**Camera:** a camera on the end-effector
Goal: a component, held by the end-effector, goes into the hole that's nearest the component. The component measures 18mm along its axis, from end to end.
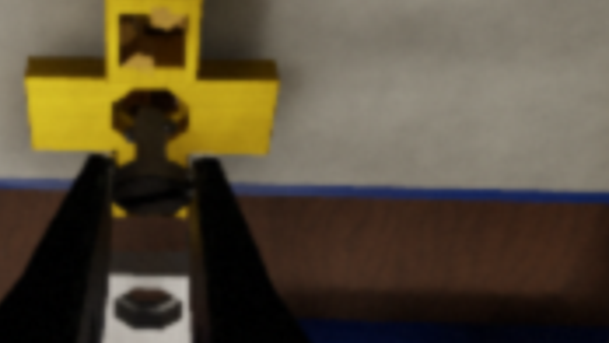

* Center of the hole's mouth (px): (150, 117)
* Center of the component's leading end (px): (149, 112)
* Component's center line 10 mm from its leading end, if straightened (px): (150, 150)
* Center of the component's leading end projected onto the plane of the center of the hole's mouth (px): (149, 110)
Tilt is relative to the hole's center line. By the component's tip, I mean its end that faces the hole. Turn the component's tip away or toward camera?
away
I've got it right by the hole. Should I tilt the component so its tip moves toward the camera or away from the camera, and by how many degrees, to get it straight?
Tip away from the camera, 12°
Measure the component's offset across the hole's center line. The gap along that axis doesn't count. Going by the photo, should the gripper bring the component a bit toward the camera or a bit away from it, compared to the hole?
A bit away from the camera, 1.9 mm.
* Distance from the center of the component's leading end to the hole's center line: 1.9 mm
